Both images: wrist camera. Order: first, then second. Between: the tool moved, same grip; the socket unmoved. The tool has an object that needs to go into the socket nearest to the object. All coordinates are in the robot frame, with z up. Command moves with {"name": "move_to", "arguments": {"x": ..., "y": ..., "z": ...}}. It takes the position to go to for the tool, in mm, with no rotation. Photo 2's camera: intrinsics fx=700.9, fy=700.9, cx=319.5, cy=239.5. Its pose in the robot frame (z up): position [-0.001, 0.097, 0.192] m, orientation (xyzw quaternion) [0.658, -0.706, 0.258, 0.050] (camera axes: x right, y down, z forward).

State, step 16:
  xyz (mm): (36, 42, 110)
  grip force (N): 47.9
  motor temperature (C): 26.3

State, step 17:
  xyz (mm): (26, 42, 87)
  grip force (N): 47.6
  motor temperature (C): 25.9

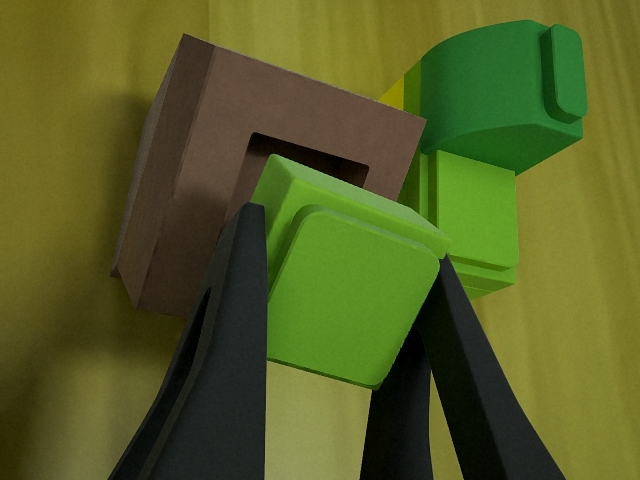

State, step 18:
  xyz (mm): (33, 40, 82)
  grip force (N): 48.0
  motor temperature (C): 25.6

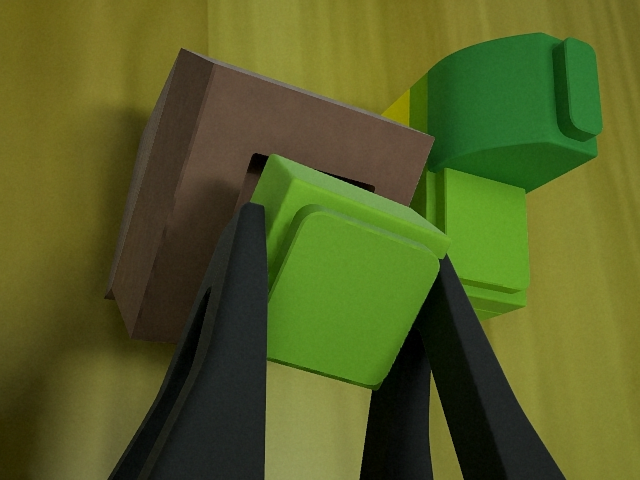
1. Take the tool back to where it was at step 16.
{"name": "move_to", "arguments": {"x": 36, "y": 42, "z": 110}}

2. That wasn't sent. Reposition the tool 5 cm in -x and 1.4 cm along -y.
{"name": "move_to", "arguments": {"x": -17, "y": 26, "z": 82}}

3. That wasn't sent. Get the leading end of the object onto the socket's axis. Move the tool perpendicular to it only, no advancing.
{"name": "move_to", "arguments": {"x": 29, "y": 34, "z": 79}}
